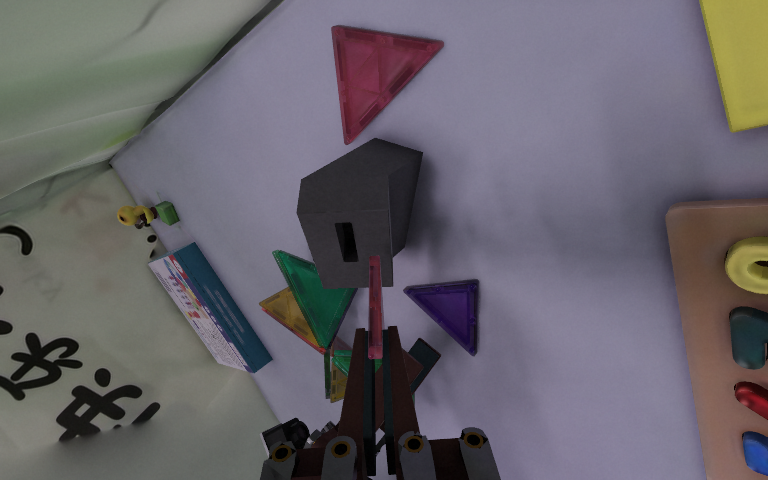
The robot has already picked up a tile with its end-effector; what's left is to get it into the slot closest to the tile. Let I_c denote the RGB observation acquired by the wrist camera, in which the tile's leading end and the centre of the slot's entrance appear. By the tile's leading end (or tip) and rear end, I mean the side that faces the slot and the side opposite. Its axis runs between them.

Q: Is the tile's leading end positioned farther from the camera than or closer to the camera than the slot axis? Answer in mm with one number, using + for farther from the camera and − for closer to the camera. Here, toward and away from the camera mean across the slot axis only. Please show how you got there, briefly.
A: Leading end at x=374, y=255, slot at x=347, y=243
Gap along the axis ≈ 9.8 mm
Pushed straight in, it lands at x=374, y=241
Its miss has a component of 3.1 px closer to the camera
Scale that way ≈ 0.98 px/mm
Offset = 3.1 / 0.98 = 3.2 mm
Answer: -3.2

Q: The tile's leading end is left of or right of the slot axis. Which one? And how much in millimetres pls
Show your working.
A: Leading end at x=374, y=255, slot at x=347, y=243
Gap along the axis ≈ 9.8 mm
Pushed straight in, it lands at x=374, y=241
Its miss has a component of 27.1 px right
Scale that way ≈ 1.75 px/mm
Offset = 27.1 / 1.75 = 15.5 mm
Answer: Right, 15.5 mm

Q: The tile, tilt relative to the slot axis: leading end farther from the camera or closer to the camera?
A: Closer

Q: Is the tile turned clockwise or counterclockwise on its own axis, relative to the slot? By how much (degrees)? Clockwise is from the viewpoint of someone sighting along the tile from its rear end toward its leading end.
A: Clockwise, 1°

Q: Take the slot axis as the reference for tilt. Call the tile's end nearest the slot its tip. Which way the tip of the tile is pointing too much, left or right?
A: It points too much to the left.

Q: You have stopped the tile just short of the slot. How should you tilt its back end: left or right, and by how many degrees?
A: Left, 4°

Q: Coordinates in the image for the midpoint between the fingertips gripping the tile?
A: x=378, y=349

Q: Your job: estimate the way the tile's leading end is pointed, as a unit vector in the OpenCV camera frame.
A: [-0.05, -0.97, 0.22]

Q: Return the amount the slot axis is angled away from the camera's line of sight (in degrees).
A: 56°
